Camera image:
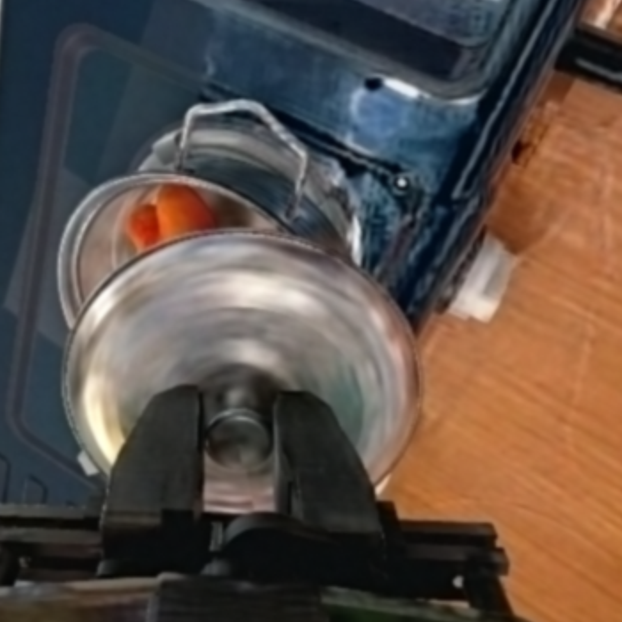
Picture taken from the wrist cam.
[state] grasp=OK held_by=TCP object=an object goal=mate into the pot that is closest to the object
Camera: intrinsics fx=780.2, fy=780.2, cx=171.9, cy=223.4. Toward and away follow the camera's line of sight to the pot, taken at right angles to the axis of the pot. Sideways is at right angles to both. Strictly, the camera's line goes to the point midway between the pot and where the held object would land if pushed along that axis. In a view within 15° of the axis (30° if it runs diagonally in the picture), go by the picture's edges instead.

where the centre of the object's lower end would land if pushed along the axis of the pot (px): (270, 345)
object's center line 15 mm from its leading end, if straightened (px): (214, 424)
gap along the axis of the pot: 21 mm
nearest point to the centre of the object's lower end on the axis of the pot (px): (156, 364)
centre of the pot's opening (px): (191, 324)
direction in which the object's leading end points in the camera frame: [0.08, -0.37, 0.92]
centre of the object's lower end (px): (239, 389)

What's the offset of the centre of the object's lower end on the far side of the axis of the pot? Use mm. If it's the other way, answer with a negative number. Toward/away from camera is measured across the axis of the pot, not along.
-14

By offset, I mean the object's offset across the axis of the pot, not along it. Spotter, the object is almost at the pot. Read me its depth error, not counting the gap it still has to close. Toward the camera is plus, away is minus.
+14 mm

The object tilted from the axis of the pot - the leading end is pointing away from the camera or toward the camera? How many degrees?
away, 19 deg

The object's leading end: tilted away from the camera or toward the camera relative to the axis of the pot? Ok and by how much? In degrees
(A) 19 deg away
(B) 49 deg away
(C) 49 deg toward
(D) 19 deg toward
A

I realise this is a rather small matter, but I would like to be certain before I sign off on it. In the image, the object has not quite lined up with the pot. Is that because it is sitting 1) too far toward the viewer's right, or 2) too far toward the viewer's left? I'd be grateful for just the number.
1

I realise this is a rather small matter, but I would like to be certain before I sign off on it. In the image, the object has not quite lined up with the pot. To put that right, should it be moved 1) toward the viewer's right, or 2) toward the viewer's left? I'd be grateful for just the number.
2
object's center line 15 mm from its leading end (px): (238, 423)

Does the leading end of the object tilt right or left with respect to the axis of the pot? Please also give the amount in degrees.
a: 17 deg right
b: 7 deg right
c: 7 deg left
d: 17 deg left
d
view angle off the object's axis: 34 deg
